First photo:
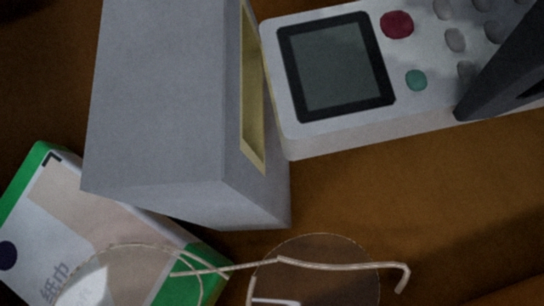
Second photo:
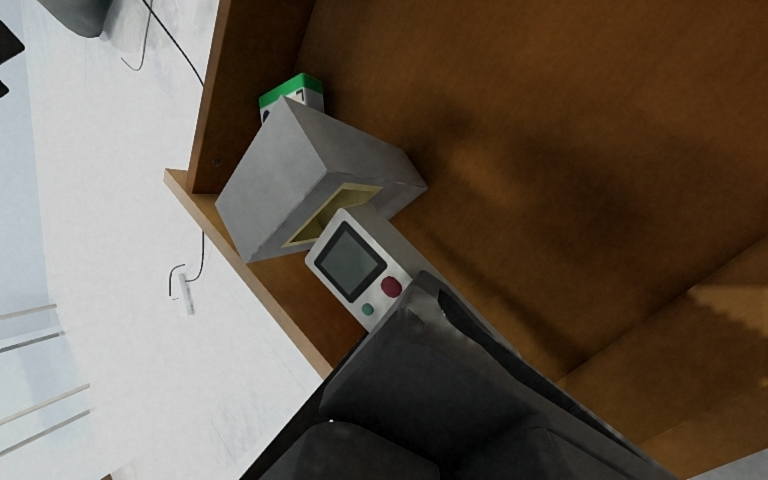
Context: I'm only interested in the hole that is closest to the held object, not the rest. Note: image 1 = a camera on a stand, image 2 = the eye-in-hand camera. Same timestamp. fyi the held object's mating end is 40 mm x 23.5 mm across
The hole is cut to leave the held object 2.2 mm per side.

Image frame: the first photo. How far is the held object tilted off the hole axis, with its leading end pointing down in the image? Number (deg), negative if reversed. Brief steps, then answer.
Leading end at (271, 95)
50 mm back along its center line: (422, 64)
If it were straight, that would be at (434, 77)
The difference has a component of 15.6 px up in the image
At about 3.25 px/mm, that's 15.6 / 3.25 = 4.8 mm
Its tail end leans asin(4.8 / 50) = 6° that way, so its leading end points down in the image
So: 6

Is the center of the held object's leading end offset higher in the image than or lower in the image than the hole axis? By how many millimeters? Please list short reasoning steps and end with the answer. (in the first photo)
Leading end at (271, 95), hole at (253, 87)
Gap along the axis ≈ 6.0 mm
Pushed straight in, it lands at (253, 97)
Its miss has a component of 9.4 px down in the image
Scale that way ≈ 3.1 px/mm
Offset = 9.4 / 3.1 = 3.0 mm
So: Lower, 3.0 mm

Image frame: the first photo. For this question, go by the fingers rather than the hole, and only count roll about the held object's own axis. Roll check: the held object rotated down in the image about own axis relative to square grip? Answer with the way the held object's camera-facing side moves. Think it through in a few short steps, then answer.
Across its leading end, its midline runs from (260, 43) to (284, 152)
Square in the fingers, that would run from (260, 48) to (284, 149)
So it's rolled about 8° down in the image
So: Yes

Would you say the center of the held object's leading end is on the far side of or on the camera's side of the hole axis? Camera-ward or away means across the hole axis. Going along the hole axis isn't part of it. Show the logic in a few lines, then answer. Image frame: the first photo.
The first photo: leading end at (271, 95), hole at (253, 87)
The second photo: leading end at (334, 229), hole at (332, 217)
Let g be the gap along the axis, d the offset away from the first photo's camera, and s the offset downward in the first photo
s ≈ 3.0 mm
In the first photo it looks 5.6 mm out along the axis: 0.98 g + 0.21 d = 5.6
In the second photo it looks -2.4 mm across the axis (right is positive): 0.9 d - 0.44 s = -2.4
Solving: g = 6.0 mm, d = -1.2 mm
So: Camera's side

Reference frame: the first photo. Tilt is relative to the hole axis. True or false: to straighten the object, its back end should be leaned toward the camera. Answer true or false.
true

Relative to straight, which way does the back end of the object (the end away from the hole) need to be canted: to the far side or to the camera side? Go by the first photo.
Camera side

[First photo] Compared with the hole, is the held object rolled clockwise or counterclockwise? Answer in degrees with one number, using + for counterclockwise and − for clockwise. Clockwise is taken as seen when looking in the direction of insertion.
2

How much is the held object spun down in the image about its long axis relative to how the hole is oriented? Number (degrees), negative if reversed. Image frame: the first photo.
2

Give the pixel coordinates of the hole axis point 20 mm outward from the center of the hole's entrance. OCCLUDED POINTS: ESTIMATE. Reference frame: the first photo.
(314, 81)

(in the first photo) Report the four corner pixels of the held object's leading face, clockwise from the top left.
(257, 22), (284, 140), (284, 161), (262, 61)

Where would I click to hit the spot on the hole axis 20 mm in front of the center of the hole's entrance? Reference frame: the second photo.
(351, 249)

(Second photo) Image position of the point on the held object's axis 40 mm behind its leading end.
(388, 285)

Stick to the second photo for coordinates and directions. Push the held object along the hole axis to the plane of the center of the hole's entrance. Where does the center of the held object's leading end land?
(329, 220)

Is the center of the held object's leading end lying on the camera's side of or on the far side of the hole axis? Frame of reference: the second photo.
Far side

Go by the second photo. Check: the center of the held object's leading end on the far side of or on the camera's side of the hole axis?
Far side
